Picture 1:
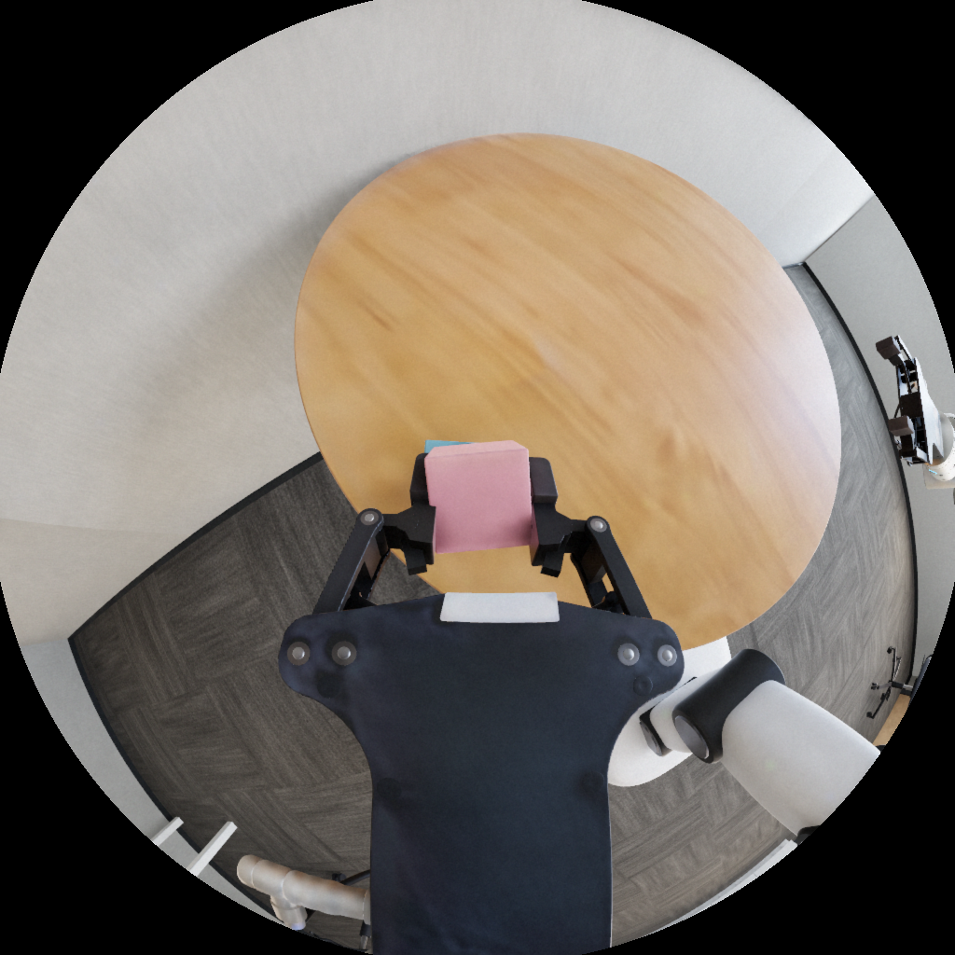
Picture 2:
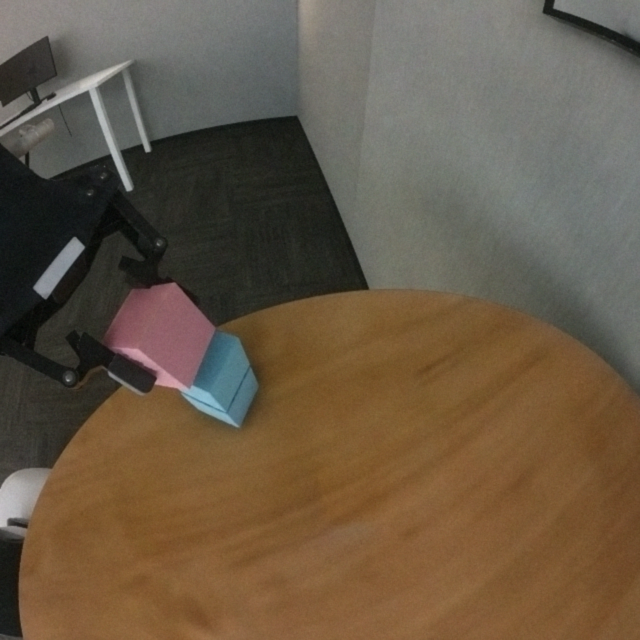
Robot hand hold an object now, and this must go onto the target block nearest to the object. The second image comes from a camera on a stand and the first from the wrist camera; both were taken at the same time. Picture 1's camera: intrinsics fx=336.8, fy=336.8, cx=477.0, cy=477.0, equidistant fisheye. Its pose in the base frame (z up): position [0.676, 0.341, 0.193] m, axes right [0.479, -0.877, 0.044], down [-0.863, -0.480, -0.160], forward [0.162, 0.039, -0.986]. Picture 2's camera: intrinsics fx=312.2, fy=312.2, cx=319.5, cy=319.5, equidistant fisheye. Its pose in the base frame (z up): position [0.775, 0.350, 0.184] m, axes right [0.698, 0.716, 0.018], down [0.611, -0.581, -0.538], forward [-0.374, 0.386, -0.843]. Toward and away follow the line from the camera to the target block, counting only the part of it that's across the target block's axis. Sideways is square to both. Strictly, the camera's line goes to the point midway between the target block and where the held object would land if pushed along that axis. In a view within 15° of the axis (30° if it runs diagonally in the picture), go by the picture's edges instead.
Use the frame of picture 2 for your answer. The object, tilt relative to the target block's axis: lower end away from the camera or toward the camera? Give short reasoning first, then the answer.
Lower end at (179, 356)
30 mm back along its center line: (134, 315)
If it were straight, that would be at (151, 319)
The difference has a component of 17.4 px away from the camera
At about 1.9 px/mm, that's 17.4 / 1.9 = 9.2 mm
Its top leans asin(9.2 / 30) = 18° that way, so its lower end points toward the camera
Final answer: toward
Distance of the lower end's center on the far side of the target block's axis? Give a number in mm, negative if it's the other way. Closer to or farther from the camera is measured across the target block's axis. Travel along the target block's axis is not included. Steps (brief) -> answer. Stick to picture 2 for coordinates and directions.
Lower end at (179, 356), target block at (196, 352)
Gap along the axis ≈ 7.2 mm
Pushed straight on, it lands at (185, 363)
Its miss has a component of 0.9 px toward the camera
Scale that way ≈ 1.82 px/mm
Offset = 0.9 / 1.82 = 0.5 mm
Final answer: -0.5
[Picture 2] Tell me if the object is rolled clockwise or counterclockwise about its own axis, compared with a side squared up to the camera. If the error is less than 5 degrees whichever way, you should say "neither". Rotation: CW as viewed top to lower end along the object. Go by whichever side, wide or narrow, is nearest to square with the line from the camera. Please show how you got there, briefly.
Across its lower end, its midline runs from (166, 386) to (192, 328)
Square to the camera, that would run from (158, 382) to (200, 330)
So it's rolled about 24° counterclockwise
Final answer: counterclockwise
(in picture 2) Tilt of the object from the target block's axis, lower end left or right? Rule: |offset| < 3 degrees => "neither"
right
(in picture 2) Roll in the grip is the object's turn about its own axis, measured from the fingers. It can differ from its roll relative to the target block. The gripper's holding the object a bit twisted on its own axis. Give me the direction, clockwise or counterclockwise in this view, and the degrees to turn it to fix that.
Clockwise, 8°
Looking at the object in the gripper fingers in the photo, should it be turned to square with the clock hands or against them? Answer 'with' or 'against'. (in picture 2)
with
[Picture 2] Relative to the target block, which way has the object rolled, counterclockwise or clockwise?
counterclockwise
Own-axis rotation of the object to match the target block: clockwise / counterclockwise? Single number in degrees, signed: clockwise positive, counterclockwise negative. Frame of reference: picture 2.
9
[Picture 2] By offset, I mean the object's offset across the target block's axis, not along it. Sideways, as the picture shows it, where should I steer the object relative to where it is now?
Further right
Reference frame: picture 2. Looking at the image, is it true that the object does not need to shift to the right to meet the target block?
No
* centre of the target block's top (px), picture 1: (459, 477)
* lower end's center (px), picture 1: (476, 482)
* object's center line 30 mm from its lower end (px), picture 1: (480, 503)
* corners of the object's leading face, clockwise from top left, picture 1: (433, 446), (513, 439), (518, 516), (441, 523)
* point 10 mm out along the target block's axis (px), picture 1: (458, 473)
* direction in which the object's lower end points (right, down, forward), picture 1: [-0.04, -0.19, 0.98]
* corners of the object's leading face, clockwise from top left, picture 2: (171, 328), (216, 328), (190, 390), (146, 383)
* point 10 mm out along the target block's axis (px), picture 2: (189, 342)
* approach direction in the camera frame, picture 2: [-0.02, 0.54, 0.84]
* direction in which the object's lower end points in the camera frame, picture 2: [0.31, 0.59, 0.74]
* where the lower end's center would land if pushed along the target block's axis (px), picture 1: (475, 485)
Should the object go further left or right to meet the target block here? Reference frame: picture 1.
left
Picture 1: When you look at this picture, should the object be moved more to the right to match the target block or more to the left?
left
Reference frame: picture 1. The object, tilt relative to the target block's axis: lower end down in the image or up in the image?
up
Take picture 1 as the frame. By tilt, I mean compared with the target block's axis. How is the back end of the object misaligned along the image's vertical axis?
Tilted down
